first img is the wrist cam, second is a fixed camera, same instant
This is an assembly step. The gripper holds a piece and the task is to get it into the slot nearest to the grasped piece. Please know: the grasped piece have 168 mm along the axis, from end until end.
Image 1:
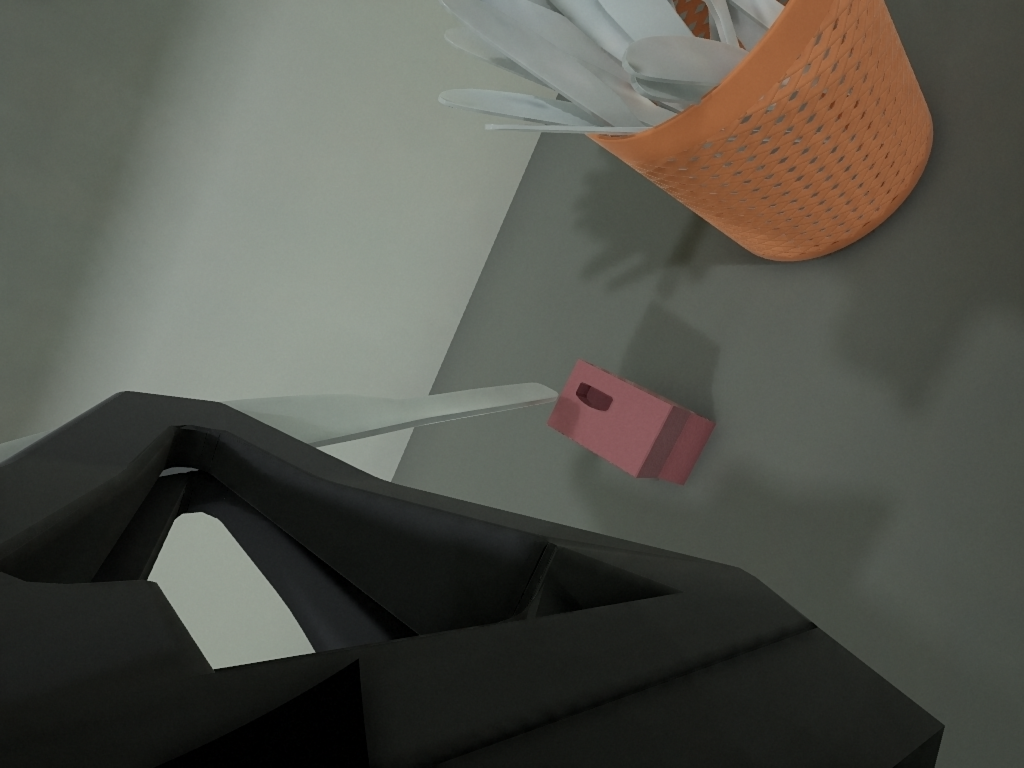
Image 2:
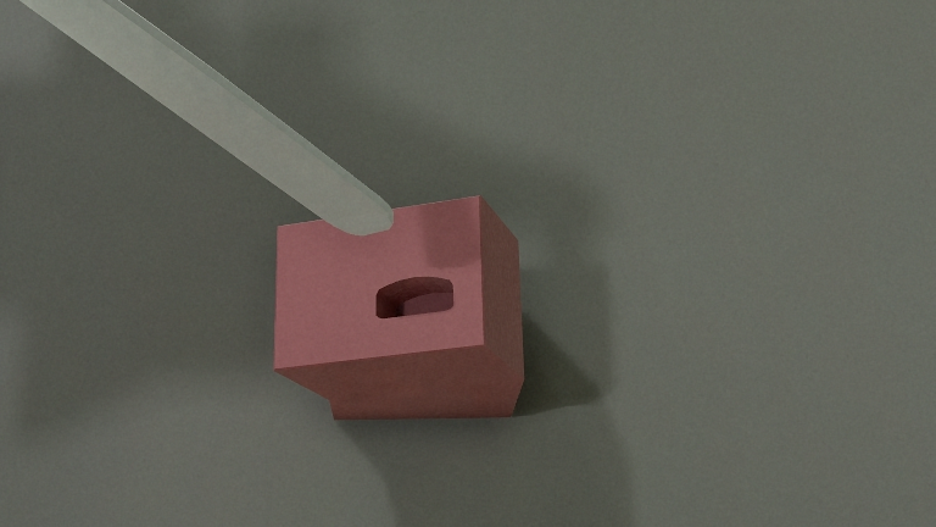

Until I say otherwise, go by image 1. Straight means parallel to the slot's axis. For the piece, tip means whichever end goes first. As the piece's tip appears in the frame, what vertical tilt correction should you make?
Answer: Tip tilted down
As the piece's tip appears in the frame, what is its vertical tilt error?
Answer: Tip tilted up
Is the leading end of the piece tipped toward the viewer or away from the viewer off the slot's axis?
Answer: away
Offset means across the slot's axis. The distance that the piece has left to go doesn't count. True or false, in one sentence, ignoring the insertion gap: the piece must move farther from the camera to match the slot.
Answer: False, it must not move farther from the camera.
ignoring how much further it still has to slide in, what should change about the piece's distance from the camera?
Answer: make it closer
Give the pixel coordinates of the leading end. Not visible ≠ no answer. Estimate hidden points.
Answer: [548, 390]
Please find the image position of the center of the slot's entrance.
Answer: [593, 397]
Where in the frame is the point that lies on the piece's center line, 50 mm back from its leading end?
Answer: [487, 399]
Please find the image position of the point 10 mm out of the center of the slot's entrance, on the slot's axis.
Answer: [583, 394]
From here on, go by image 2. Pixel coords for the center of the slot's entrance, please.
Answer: [414, 295]
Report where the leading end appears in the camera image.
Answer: [376, 226]
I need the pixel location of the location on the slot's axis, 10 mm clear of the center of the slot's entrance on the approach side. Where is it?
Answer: [395, 280]
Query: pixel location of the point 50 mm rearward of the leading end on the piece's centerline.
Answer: [183, 85]
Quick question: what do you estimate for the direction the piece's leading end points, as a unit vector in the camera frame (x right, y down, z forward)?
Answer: [0.49, 0.38, 0.78]
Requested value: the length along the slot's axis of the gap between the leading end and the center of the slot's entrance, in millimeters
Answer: 30 mm
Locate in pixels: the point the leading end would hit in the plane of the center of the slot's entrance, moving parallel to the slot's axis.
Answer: [433, 278]
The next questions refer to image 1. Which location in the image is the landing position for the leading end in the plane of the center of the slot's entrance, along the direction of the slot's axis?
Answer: [581, 400]
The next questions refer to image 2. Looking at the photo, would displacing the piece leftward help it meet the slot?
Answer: Yes
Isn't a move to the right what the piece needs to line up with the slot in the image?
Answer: No
